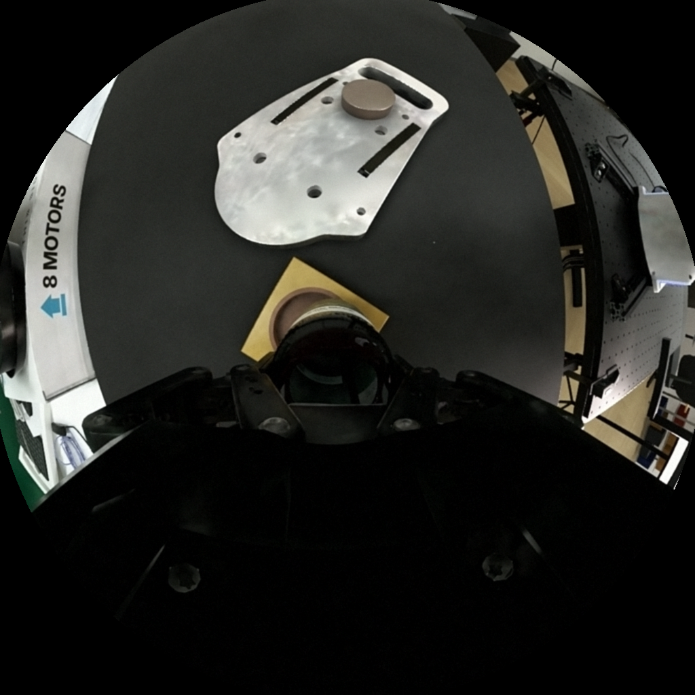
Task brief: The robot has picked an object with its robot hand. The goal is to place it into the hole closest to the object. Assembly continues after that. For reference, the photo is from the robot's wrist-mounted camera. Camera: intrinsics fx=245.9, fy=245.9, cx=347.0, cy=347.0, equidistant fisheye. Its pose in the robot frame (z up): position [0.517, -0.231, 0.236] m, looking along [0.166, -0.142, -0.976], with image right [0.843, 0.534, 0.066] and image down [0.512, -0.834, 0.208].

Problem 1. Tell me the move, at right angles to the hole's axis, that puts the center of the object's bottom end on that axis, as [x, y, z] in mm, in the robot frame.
[-16.5, -6.0, 0.0]

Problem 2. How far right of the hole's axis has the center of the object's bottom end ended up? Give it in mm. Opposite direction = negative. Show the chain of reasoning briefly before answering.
Leading end at (331, 336), hole at (311, 331)
Gap along the axis ≈ 4.6 mm
Pushed straight in, it lands at (331, 335)
Its miss has a component of 20.1 px right
Scale that way ≈ 1.17 px/mm
Offset = 20.1 / 1.17 = 17.2 mm
Final answer: 17.2

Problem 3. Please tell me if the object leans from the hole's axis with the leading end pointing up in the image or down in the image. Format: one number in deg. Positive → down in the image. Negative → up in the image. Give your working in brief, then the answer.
Leading end at (331, 336)
50 mm back along its center line: (332, 355)
If it were straight, that would be at (331, 349)
The difference has a component of 6.1 px down in the image
At about 1.53 px/mm, that's 6.1 / 1.53 = 4.0 mm
Its tail end leans asin(4.0 / 50) = 5° that way, so its leading end points up in the image
Final answer: -5

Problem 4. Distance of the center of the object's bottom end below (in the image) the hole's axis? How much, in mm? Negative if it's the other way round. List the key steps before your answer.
Leading end at (331, 336), hole at (311, 331)
Gap along the axis ≈ 4.6 mm
Pushed straight in, it lands at (331, 335)
Its miss has a component of 4.4 px down in the image
Scale that way ≈ 1.16 px/mm
Offset = 4.4 / 1.16 = 3.8 mm
Final answer: 3.8

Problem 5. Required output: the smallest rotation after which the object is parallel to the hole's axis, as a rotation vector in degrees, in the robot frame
[-4, -3, 0]

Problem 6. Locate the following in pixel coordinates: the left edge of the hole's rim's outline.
(273, 332)

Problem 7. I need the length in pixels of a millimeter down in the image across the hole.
1.2

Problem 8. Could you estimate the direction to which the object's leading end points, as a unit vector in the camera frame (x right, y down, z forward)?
[-0.07, -0.29, 0.96]

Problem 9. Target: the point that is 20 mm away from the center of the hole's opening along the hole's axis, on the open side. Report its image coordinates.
(309, 335)

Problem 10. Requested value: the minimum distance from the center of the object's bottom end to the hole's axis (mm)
17.6 mm
